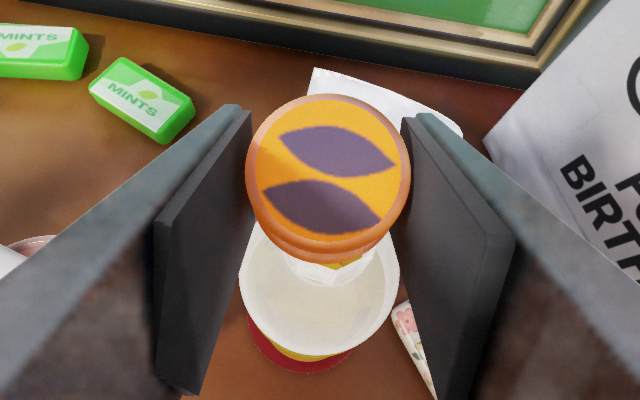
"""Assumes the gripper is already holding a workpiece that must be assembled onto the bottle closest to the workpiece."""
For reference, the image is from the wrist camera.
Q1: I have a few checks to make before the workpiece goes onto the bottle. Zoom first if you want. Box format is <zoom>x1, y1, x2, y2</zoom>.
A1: <zoom>200, 60, 460, 320</zoom>
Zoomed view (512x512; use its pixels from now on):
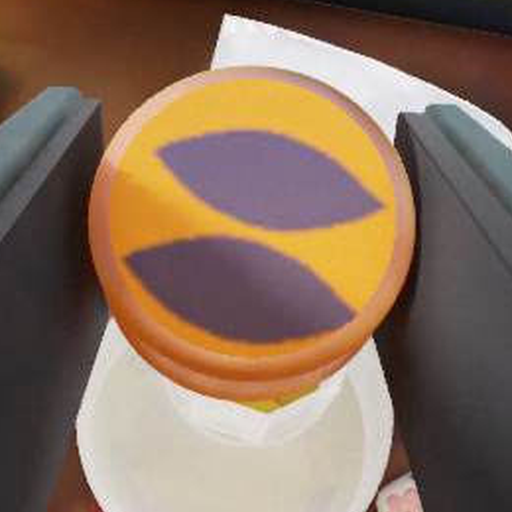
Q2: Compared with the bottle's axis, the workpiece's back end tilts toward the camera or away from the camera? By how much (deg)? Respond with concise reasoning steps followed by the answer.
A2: Lower end at [246, 258]
10 mm back along its center line: [249, 238]
If it were straight, that would be at [253, 223]
The difference has a component of 15.0 px toward the camera
At about 8.55 px/mm, that's 15.0 / 8.55 = 1.8 mm
Its back end leans asin(1.8 / 10) = 10° that way, so its lower end points away from the camera
Answer: toward, 10°
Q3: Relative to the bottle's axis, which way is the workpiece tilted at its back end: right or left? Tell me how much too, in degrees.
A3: 0°
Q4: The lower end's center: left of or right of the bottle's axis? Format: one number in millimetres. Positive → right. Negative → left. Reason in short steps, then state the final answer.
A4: Lower end at [246, 258], bottle at [260, 322]
Gap along the axis ≈ 17.2 mm
Pushed straight on, it lands at [237, 304]
Its miss has a component of 26.4 px left
Scale that way ≈ 7.15 px/mm
Offset = 26.4 / 7.15 = 3.7 mm
Answer: -3.7
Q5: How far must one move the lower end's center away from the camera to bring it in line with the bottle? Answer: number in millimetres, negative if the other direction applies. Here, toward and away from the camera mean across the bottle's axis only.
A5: -1.7
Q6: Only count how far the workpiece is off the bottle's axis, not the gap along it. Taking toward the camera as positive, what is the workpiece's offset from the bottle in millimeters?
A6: -1.7 mm
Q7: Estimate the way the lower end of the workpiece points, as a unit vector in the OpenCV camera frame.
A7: [-0.02, 0.19, 0.98]
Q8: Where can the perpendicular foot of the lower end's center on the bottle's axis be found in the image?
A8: [273, 278]
